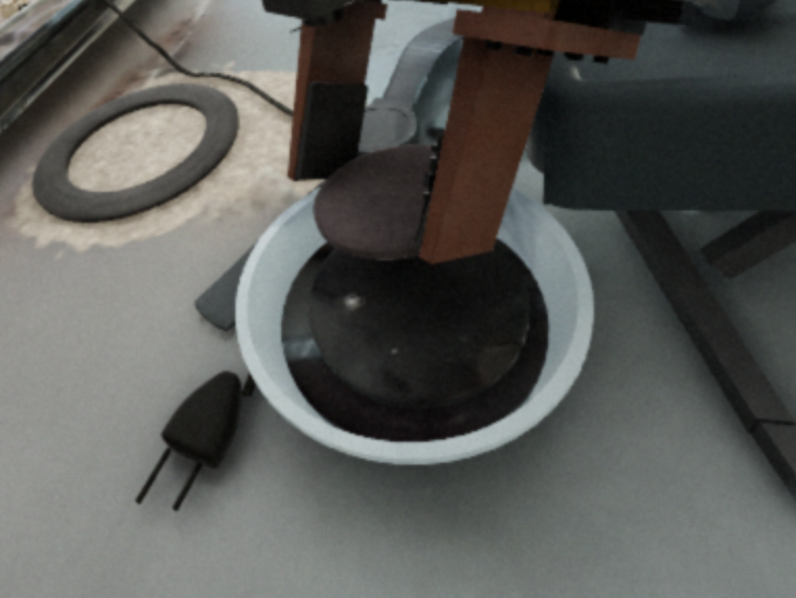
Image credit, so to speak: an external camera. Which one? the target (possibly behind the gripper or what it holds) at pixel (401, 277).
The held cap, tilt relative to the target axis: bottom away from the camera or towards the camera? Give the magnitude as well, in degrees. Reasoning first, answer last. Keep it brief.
If it were straight, the held cap would be seen about 46° from end-on
It's seen about 53° from end-on
Its top leans 53 - 46 = 7° away from the camera, so its bottom points towards the camera
Final answer: towards, 7 deg
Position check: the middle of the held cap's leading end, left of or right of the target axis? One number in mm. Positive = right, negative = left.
3.1
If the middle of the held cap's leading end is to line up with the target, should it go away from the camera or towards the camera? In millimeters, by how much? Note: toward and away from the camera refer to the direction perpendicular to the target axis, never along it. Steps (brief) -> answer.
Bottom at (398, 201), target at (401, 277)
Gap along the axis ≈ 14.3 mm
Pushed straight in, it lands at (403, 230)
Its miss has a component of 46.4 px away from the camera
Scale that way ≈ 2.28 px/mm
Offset = 46.4 / 2.28 = 20.4 mm
Final answer: towards, 20.4 mm
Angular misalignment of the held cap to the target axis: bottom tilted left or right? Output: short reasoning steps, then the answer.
Bottom at (398, 201)
10 mm back along its center line: (392, 177)
If it were straight, that would be at (395, 179)
The difference has a component of 1.8 px left
At about 3.06 px/mm, that's 1.8 / 3.06 = 0.6 mm
Its top leans asin(0.6 / 10) = 3° that way, so its bottom points right
Final answer: right
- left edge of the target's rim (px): (247, 296)
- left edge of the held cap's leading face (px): (315, 217)
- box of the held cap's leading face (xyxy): [316, 153, 487, 262]
